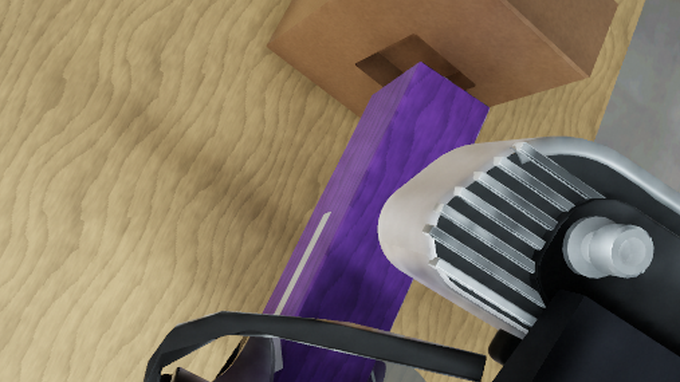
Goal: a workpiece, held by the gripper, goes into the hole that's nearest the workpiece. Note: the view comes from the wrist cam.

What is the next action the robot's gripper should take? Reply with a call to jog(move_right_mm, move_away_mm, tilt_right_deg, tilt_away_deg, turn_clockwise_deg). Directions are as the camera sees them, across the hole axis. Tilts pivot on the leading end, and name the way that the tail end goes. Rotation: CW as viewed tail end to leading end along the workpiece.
jog(-8.7, 7.6, 0, -1, 9)

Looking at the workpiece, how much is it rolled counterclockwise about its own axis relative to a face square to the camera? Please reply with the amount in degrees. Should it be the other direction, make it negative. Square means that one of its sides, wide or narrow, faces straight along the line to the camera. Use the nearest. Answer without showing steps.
-20

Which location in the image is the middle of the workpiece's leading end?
(428, 100)

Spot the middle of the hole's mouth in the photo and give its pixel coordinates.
(412, 74)

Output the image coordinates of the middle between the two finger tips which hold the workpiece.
(305, 351)

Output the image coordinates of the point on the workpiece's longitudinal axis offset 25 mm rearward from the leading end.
(398, 161)

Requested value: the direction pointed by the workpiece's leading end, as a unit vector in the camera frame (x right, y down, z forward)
[0.46, -0.86, 0.24]

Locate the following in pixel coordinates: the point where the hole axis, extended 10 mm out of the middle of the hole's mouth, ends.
(401, 97)

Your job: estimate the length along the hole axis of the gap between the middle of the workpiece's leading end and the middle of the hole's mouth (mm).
12

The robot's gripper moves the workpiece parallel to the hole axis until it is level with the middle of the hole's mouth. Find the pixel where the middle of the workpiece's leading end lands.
(440, 72)

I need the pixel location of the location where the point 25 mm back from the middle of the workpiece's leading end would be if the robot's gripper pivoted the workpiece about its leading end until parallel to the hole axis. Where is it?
(399, 161)
